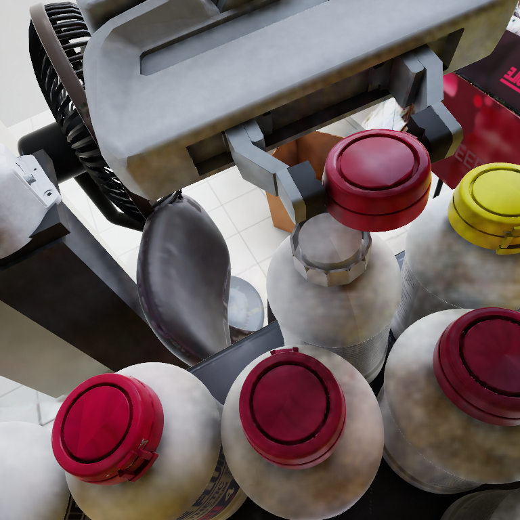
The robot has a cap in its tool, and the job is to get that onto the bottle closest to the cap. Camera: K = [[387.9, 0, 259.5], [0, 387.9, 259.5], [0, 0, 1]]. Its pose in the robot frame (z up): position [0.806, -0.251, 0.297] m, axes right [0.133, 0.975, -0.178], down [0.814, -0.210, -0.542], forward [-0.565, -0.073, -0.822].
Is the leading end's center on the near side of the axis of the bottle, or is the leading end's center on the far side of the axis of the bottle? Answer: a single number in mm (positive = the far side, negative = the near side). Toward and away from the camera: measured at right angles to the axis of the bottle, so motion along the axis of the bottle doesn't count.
6
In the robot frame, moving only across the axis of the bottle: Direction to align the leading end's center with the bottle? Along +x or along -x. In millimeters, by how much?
0 mm
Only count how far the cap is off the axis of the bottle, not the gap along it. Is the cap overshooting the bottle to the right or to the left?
right
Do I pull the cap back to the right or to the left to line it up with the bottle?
left
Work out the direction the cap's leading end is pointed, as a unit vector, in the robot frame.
[0.00, 0.01, -1.00]
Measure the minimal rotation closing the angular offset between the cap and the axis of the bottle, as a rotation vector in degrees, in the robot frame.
[-1, 0, 0]
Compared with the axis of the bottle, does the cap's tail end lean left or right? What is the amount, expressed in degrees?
Left, 1 degree
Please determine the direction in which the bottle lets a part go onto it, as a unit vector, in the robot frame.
[0.00, 0.00, -1.00]
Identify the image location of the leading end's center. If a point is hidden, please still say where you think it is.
x=375, y=190
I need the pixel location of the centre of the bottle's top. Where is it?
x=329, y=236
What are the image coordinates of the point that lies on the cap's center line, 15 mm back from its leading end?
x=377, y=165
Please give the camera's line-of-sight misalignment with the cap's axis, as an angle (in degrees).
43 degrees
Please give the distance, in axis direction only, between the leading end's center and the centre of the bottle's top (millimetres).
26 mm
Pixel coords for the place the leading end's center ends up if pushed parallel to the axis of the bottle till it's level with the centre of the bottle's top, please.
x=372, y=227
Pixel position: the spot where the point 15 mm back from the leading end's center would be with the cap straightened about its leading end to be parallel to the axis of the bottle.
x=378, y=165
